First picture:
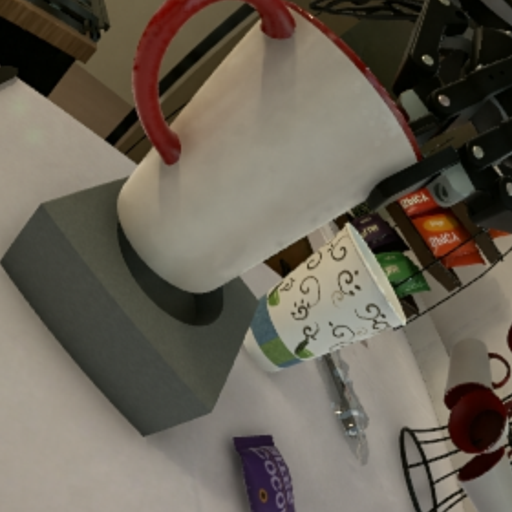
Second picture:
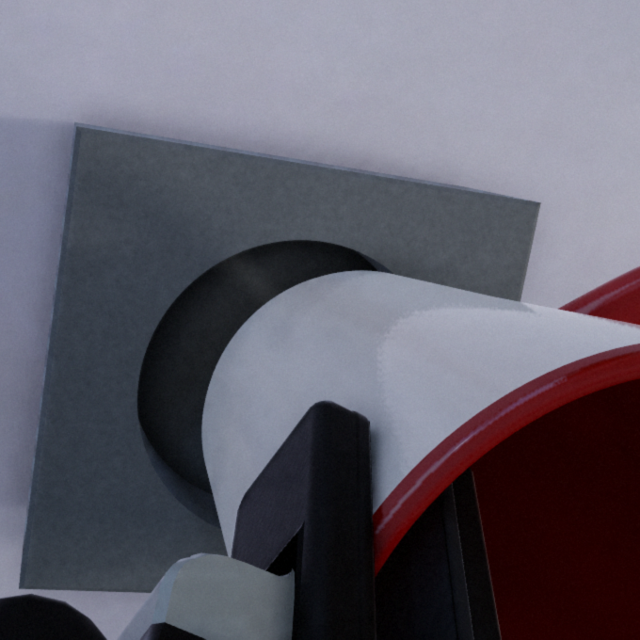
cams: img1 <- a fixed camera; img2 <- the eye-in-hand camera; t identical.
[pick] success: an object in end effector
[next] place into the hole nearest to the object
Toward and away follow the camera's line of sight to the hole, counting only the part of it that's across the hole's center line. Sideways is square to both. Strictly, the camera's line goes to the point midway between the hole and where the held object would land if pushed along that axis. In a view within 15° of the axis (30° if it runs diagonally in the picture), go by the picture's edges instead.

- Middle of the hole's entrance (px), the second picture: (295, 395)
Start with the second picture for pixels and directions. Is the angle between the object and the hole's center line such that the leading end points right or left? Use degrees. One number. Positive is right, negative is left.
-2
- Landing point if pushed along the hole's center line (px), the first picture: (163, 242)
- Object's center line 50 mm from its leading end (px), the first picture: (247, 168)
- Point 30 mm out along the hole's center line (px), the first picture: (220, 226)
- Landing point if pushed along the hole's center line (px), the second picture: (339, 406)
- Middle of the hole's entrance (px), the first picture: (175, 260)
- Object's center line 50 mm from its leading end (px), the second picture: (439, 505)
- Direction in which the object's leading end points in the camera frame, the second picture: [-0.28, -0.20, 0.94]
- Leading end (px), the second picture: (347, 415)
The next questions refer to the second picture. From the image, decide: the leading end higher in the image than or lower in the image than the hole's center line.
Lower
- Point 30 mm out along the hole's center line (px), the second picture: (331, 440)
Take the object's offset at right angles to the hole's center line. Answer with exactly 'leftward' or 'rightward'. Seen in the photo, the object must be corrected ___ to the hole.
leftward
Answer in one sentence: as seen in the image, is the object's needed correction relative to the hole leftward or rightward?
Its needed correction is leftward.
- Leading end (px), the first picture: (171, 235)
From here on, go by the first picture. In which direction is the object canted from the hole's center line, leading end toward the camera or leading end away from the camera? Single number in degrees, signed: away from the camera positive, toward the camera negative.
0
